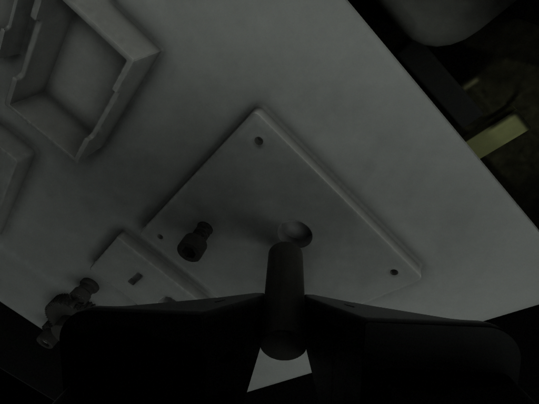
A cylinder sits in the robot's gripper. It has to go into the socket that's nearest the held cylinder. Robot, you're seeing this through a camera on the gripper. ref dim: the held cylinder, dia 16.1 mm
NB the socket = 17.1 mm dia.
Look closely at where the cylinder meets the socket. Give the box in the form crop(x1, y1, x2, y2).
crop(210, 210, 390, 390)
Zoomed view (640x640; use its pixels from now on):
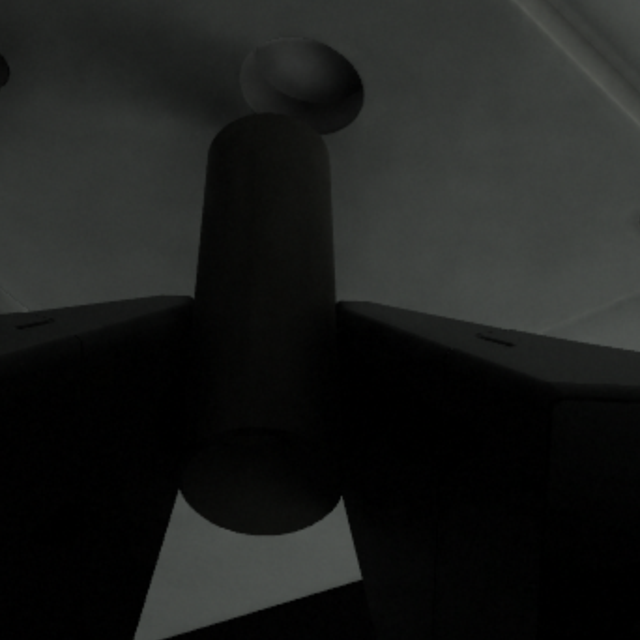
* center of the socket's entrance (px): x=301, y=88
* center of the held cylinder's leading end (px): x=268, y=159
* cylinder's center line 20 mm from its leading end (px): x=265, y=268
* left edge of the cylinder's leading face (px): x=209, y=146
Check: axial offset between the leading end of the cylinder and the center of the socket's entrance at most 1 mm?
no
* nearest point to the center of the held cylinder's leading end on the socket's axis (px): x=282, y=147
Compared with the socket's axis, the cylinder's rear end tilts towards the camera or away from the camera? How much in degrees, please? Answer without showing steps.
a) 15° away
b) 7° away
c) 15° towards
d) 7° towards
d
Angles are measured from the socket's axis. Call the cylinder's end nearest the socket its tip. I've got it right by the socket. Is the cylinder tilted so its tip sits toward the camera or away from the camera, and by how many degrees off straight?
Tip away from the camera, 7°
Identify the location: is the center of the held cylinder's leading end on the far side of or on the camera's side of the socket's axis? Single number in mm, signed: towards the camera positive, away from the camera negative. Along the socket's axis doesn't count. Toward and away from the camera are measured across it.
-2.9
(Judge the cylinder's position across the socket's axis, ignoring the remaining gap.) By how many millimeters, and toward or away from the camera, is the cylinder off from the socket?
2.9 mm away from the camera.
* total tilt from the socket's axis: 13°
